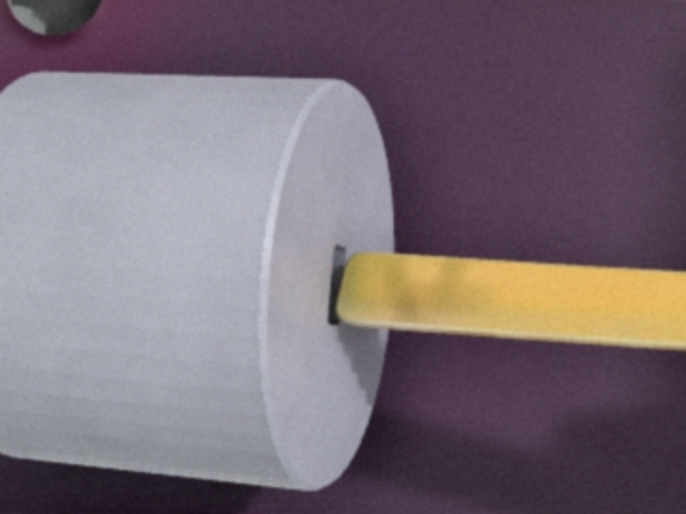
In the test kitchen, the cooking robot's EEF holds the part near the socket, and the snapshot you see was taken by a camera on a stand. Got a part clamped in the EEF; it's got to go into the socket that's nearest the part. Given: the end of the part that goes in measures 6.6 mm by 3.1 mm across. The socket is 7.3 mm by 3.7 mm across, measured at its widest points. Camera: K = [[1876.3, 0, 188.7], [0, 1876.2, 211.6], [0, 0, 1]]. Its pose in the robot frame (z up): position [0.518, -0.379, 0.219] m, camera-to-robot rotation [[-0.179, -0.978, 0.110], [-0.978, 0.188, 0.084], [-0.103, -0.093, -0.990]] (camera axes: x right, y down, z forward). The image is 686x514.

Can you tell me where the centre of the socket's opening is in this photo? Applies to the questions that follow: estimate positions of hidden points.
(336,285)
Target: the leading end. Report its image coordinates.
(342,289)
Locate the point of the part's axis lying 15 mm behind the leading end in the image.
(499,298)
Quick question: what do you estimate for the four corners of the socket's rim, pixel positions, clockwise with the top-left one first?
(334,243), (346,247), (339,326), (327,323)
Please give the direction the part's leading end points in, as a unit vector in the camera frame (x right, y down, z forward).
[-0.87, -0.04, 0.48]
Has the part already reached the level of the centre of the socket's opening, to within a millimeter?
Yes
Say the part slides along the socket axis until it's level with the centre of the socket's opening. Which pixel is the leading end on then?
(338,288)
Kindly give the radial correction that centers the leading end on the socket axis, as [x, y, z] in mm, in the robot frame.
[0.3, 0.1, 0.5]
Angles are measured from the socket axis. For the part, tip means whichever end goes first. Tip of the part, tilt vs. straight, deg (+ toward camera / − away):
-7°
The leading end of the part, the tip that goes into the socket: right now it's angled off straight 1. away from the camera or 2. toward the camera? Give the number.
1
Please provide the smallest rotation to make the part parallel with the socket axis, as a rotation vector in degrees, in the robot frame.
[6, -2, 0]
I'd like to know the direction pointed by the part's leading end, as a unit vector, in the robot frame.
[0.25, 0.89, -0.39]
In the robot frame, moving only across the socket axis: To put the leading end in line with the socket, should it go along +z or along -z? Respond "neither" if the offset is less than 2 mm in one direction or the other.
neither
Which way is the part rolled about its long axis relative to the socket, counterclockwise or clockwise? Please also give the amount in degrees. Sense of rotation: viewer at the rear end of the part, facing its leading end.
6° clockwise
